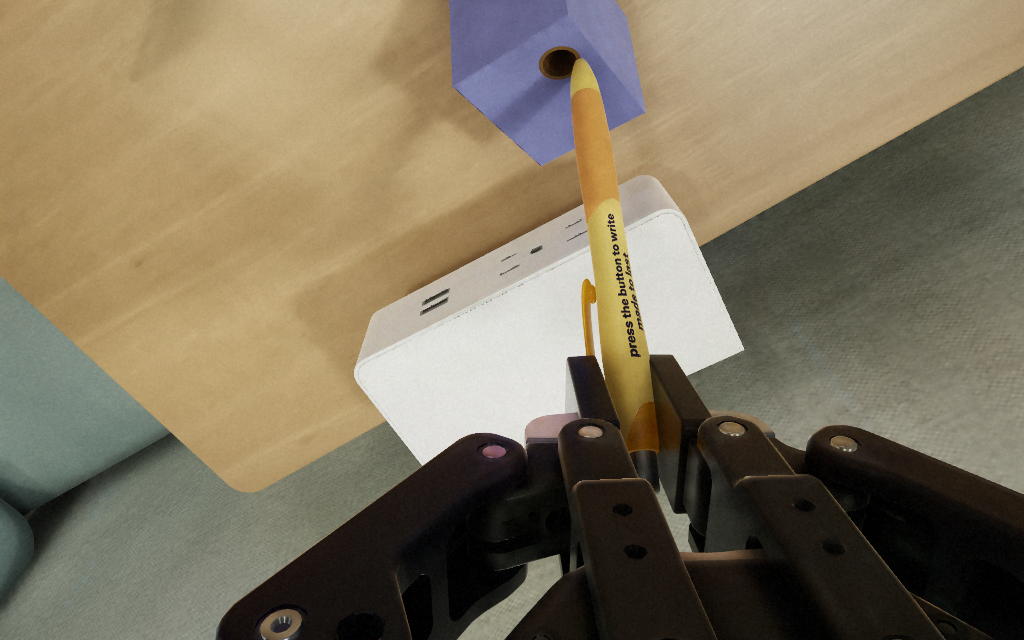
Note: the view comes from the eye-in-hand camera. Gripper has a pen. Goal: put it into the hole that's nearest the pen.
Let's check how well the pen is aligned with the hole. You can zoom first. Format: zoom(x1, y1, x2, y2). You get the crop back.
zoom(480, 10, 620, 150)
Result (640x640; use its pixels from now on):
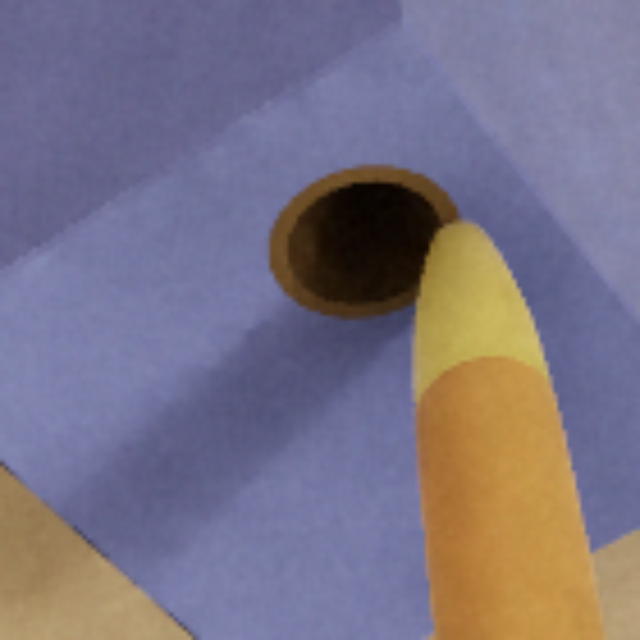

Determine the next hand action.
Move the pen 6.5 mm left and 0.5 mm away from the camera. Then push it straight in.
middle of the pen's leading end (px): [458, 242]
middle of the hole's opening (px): [365, 244]
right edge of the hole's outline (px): [443, 229]
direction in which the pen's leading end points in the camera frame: [-0.06, -0.87, 0.48]
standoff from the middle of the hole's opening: 2.1 mm
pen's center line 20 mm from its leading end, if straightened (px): [491, 457]
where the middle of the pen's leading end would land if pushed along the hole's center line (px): [455, 221]
